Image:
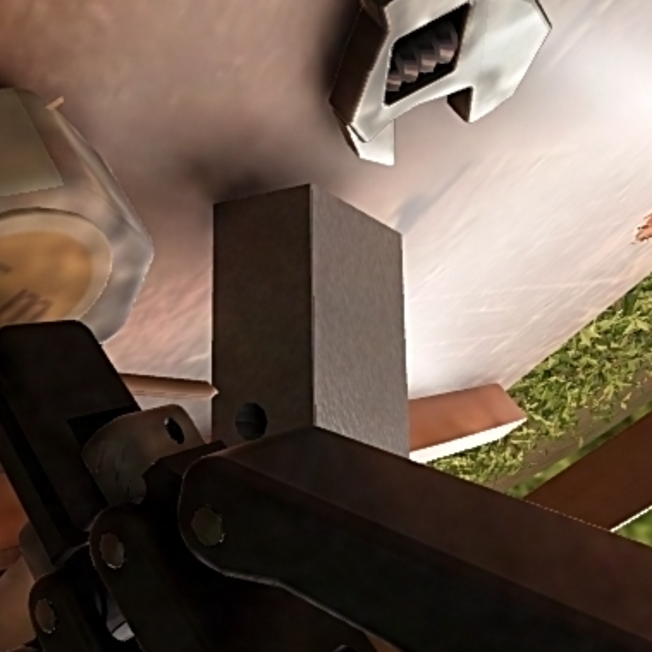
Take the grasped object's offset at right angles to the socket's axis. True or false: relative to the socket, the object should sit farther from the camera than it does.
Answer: True
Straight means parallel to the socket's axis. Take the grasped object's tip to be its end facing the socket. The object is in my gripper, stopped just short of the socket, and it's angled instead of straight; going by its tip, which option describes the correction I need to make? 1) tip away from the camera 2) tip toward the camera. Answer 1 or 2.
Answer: 1
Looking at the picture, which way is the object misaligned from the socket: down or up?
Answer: Up
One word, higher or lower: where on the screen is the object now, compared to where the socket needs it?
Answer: higher
